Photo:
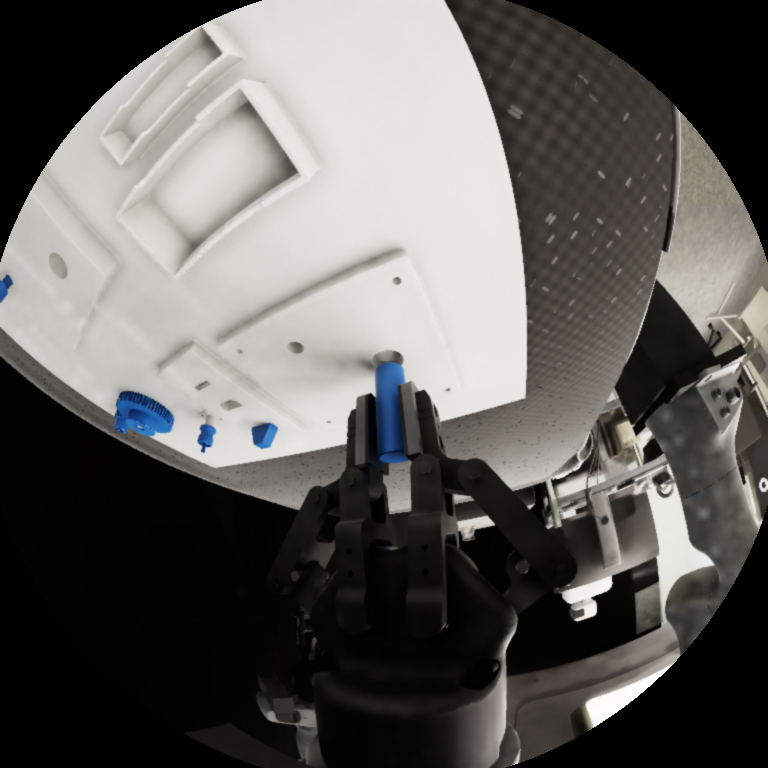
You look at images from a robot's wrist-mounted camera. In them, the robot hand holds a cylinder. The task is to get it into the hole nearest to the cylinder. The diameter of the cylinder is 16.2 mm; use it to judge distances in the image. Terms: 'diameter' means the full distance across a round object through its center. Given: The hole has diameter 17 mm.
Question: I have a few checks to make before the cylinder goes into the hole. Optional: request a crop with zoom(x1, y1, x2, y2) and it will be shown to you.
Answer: zoom(290, 320, 450, 480)
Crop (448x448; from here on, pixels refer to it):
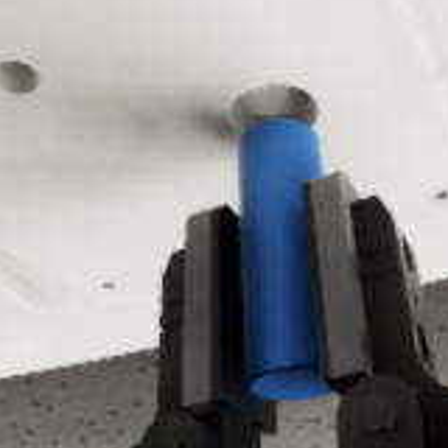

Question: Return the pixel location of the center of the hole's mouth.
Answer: (273,115)

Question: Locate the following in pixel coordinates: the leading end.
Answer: (278,143)

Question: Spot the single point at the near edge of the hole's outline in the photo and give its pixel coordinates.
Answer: (270,85)

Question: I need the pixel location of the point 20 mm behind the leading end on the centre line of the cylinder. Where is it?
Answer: (285,232)

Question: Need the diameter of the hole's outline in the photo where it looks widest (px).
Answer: 89

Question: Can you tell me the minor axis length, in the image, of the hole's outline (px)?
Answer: 57

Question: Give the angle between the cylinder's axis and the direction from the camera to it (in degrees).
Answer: 53

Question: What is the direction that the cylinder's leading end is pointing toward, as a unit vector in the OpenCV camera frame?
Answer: [-0.05, -0.82, 0.57]

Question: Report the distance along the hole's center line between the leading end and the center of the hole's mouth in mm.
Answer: 4.0 mm

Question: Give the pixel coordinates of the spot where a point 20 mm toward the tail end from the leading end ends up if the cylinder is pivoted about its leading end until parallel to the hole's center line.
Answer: (285,231)

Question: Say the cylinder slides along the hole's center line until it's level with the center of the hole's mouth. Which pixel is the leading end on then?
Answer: (276,127)

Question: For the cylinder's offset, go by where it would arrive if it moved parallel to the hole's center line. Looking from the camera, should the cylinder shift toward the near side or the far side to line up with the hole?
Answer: Near side

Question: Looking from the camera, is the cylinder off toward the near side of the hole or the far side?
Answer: Far side

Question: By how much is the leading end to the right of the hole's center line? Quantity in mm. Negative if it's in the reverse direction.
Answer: 0.5
